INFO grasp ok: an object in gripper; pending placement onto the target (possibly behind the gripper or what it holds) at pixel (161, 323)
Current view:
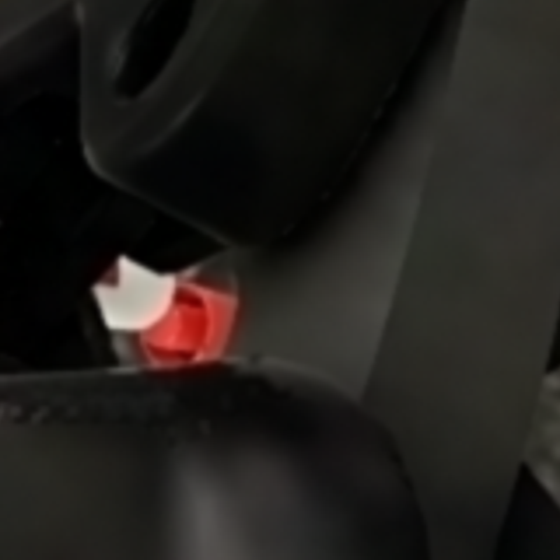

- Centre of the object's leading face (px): [138, 286]
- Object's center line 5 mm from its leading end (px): [123, 283]
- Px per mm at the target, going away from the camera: 3.9
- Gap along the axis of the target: 14.1 mm
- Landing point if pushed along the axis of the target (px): [181, 295]
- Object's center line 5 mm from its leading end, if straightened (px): [121, 282]
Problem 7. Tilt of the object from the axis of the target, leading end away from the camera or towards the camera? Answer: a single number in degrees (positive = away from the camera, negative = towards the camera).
6
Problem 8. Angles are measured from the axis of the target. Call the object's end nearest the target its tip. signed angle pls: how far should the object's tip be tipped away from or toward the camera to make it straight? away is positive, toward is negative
-6°
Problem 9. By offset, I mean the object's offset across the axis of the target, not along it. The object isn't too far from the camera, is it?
No, it isn't.
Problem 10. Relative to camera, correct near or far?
Far
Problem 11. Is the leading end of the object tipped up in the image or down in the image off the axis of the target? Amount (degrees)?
Up, 2 degrees
